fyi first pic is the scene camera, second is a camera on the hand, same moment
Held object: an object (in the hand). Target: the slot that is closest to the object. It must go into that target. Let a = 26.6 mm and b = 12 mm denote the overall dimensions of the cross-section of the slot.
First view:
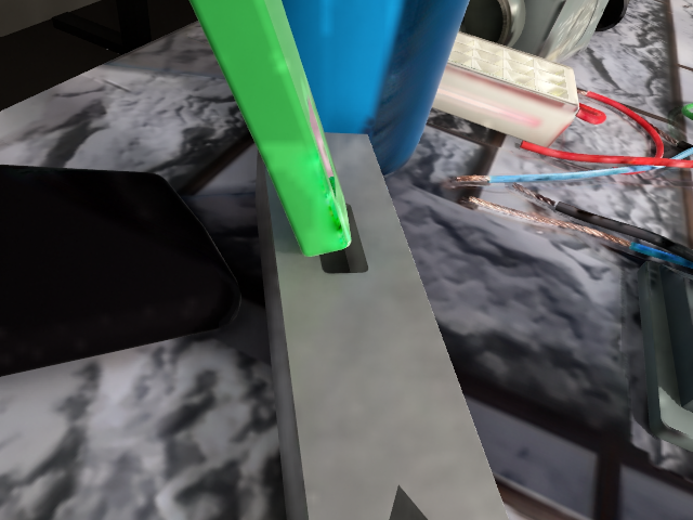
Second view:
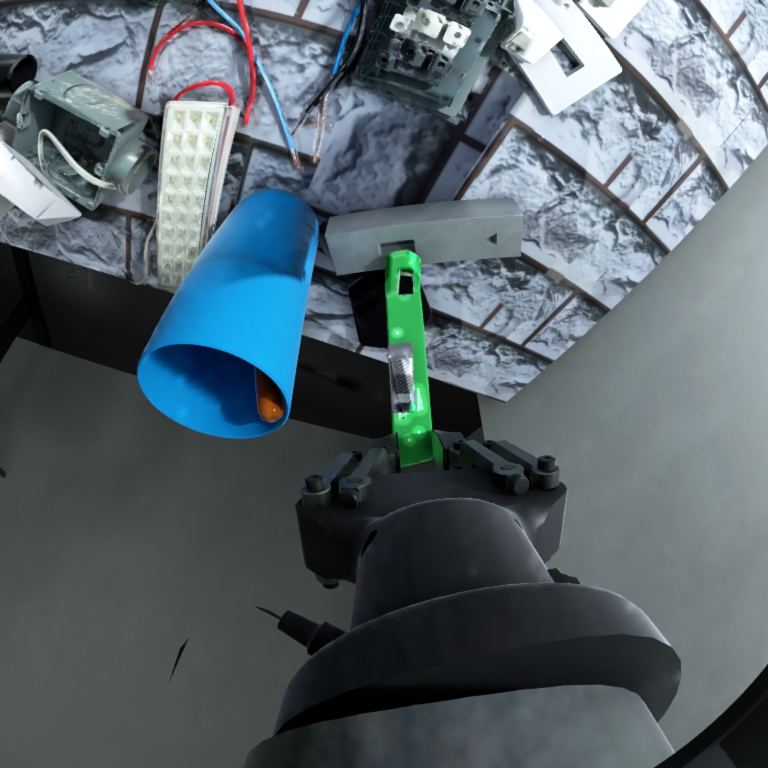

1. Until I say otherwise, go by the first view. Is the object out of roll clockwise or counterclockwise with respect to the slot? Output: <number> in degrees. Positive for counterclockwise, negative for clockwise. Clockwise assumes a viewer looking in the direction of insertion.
-6

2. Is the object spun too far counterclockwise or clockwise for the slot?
Clockwise

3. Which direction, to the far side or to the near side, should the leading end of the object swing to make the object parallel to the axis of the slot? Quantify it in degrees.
5 degrees to the near side

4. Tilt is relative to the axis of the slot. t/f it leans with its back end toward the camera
true

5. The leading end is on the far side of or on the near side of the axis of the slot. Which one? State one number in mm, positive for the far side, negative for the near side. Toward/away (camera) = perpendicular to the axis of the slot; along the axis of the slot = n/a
-4.0

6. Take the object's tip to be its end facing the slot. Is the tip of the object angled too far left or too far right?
Too far right

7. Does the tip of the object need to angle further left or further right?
Further left
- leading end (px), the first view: (330, 237)
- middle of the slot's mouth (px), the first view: (337, 235)
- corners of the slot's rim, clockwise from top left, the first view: (308, 202), (350, 202), (369, 272), (323, 273)
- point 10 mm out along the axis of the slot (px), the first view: (343, 207)
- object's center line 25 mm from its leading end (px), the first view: (301, 160)
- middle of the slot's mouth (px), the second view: (396, 248)
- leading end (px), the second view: (402, 252)
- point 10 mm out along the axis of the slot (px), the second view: (397, 255)
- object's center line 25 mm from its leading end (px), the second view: (403, 282)
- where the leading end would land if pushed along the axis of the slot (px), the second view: (401, 250)
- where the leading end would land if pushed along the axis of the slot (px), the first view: (329, 244)

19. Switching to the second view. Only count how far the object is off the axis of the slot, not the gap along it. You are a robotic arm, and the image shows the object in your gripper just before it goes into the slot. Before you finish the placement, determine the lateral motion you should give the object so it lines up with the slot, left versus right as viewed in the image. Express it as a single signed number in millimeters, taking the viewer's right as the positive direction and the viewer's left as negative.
-3.5 mm

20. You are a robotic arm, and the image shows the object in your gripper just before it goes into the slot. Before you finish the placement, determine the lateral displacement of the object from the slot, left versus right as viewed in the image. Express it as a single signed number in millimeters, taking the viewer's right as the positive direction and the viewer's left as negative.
+3.5 mm
